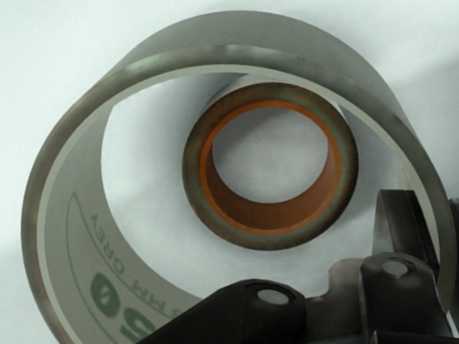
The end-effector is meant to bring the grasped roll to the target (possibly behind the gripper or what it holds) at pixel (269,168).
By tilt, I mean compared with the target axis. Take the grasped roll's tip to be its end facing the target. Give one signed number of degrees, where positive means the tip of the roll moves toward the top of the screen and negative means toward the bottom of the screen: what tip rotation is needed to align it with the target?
-5

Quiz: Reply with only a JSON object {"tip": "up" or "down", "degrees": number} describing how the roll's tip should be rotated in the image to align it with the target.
{"tip": "down", "degrees": 5}

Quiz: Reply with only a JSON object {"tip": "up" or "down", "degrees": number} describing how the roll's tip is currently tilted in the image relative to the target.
{"tip": "up", "degrees": 5}

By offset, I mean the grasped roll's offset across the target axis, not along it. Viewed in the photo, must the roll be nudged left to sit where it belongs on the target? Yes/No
No

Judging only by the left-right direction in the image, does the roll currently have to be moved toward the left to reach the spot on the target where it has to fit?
No
